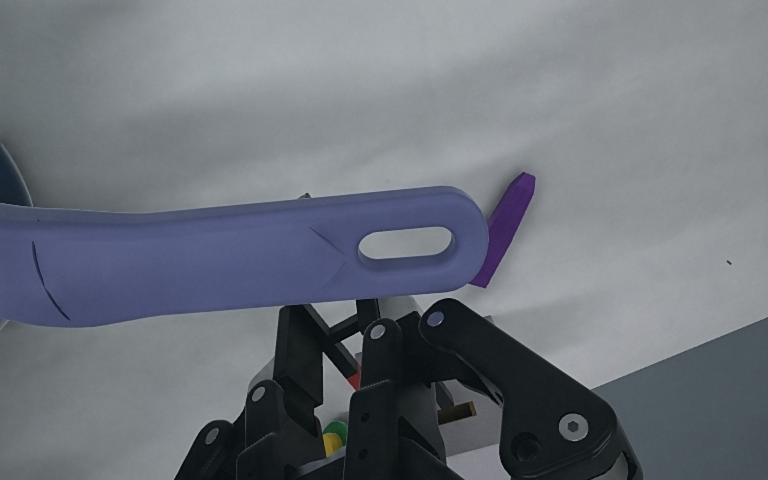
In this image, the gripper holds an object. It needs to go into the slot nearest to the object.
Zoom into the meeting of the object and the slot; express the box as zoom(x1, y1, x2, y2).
zoom(320, 180, 620, 480)
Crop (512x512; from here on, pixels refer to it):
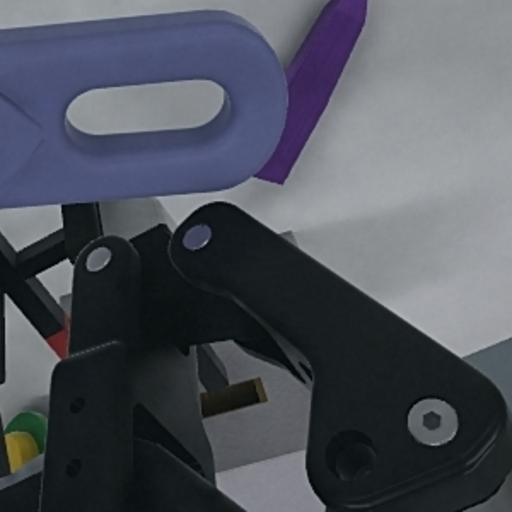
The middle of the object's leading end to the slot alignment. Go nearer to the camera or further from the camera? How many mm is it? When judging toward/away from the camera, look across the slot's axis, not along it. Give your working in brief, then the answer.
Leading end at x=174, y=400, slot at x=199, y=406
Gap along the axis ≈ 9.4 mm
Pushed straight in, it lands at x=182, y=423
Its miss has a component of 10.4 px nearer to the camera
Scale that way ≈ 3.0 px/mm
Offset = 10.4 / 3.0 = 3.5 mm
=> 3.5 mm further
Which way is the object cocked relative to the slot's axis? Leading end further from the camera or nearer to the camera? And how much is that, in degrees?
4° nearer
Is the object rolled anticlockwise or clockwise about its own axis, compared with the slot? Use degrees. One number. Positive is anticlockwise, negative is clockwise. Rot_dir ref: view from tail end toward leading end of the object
-1
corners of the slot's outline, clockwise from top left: x=141, y=410, x=253, y=379, x=260, y=402, x=144, y=433
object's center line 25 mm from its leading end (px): x=127, y=339
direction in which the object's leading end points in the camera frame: [0.51, 0.77, 0.38]
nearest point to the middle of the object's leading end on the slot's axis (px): x=191, y=383
